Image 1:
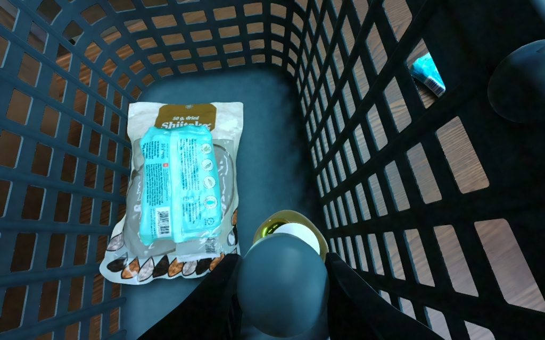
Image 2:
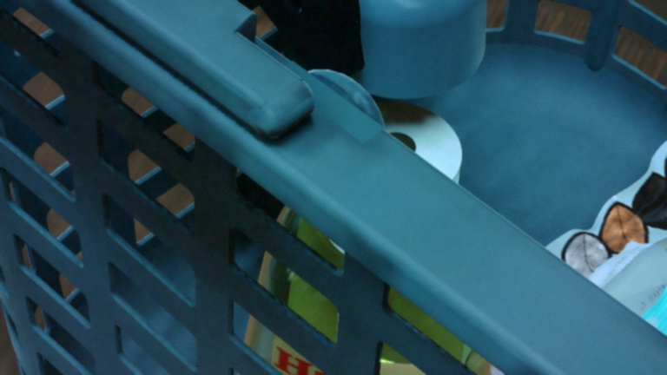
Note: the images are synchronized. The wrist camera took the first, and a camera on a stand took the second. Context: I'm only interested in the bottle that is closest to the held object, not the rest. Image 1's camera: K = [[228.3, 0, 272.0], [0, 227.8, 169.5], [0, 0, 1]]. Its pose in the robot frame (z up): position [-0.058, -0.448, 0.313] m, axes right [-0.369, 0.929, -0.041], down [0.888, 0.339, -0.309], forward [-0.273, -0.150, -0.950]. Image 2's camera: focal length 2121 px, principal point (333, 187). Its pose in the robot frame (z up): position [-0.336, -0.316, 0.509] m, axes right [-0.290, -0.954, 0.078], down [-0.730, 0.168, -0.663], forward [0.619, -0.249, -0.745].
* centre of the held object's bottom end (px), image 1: (280, 272)
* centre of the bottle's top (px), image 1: (293, 249)
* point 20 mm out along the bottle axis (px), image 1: (295, 250)
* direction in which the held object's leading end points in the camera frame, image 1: [0.00, 0.23, 0.97]
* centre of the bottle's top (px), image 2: (397, 146)
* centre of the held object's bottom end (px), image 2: (402, 43)
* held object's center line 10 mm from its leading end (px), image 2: (403, 6)
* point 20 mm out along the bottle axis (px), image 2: (407, 79)
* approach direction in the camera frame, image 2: [-0.08, 0.66, 0.74]
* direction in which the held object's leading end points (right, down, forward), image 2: [0.00, 0.69, 0.72]
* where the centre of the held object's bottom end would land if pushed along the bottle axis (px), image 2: (393, 107)
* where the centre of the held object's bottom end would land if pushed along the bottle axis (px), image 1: (281, 268)

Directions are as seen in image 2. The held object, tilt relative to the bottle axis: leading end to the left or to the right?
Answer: right

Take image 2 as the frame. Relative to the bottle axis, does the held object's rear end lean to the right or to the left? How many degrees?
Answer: 5 deg left

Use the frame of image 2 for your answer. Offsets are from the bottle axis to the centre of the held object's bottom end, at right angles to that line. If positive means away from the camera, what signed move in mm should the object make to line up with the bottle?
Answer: -11.2 mm

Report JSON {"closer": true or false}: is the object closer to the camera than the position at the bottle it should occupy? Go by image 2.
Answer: {"closer": false}

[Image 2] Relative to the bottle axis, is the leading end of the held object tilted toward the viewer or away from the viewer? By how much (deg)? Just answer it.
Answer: 2 deg toward

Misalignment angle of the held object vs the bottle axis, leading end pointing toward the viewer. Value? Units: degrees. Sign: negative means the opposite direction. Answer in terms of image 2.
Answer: 2

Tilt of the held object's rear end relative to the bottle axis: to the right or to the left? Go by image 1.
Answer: right

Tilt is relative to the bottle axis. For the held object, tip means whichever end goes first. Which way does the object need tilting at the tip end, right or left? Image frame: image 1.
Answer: Right
